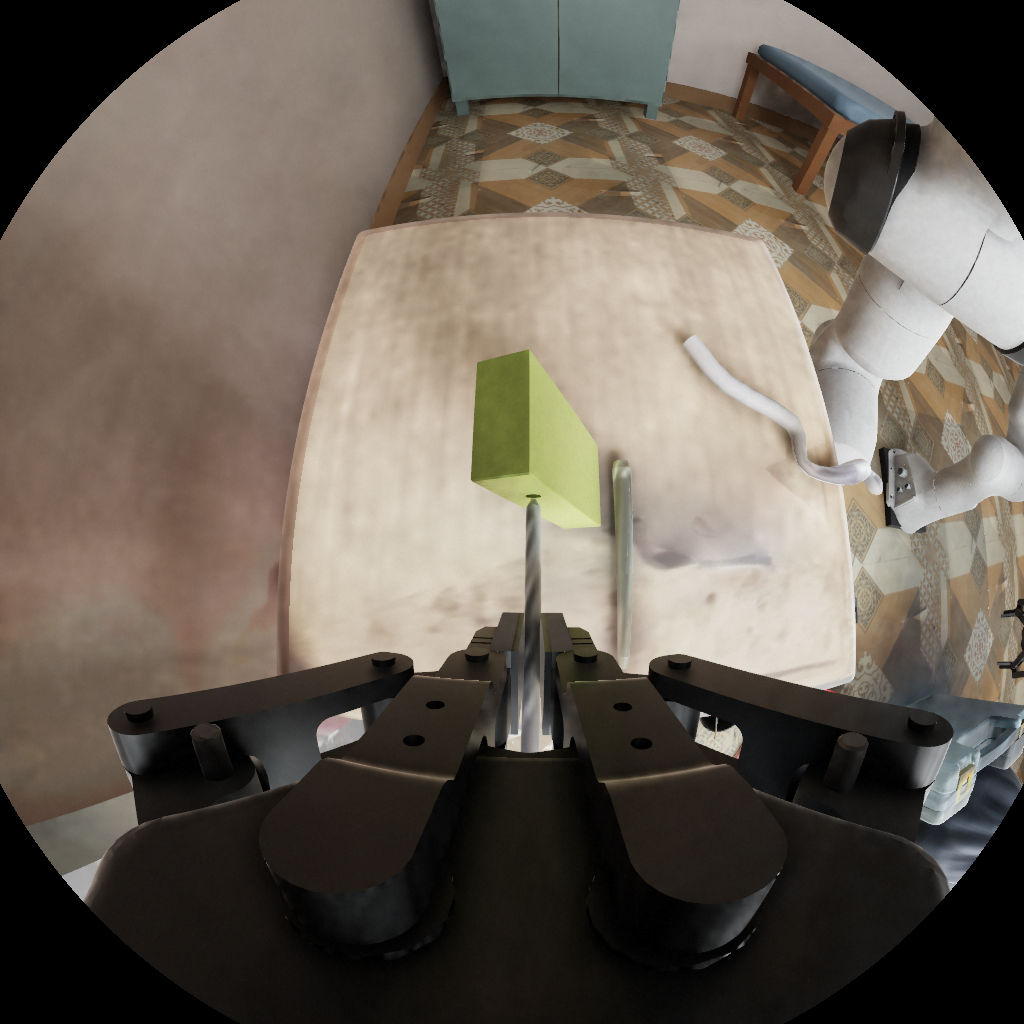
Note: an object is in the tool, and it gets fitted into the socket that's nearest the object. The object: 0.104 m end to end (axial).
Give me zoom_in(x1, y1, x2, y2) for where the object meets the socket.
zoom_in(480, 470, 590, 580)
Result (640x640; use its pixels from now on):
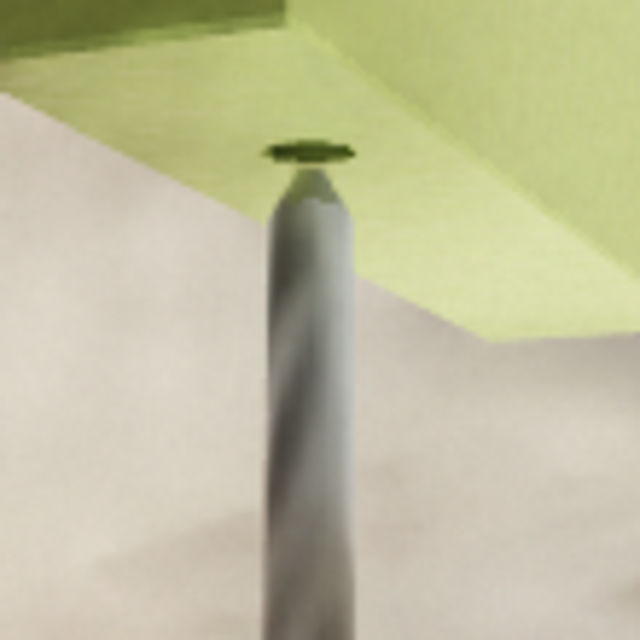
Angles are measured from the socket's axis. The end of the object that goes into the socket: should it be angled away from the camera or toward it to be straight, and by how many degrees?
Toward the camera, 15°
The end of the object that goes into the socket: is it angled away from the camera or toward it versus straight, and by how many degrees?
Away from the camera, 15°
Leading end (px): (310, 174)
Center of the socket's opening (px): (308, 152)
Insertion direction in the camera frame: [0.02, -0.98, 0.21]
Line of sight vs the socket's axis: 76 degrees
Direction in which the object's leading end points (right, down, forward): [0.03, -0.90, 0.44]
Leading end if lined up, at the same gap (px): (308, 173)
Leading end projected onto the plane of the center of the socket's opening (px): (310, 153)
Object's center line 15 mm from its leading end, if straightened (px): (309, 415)
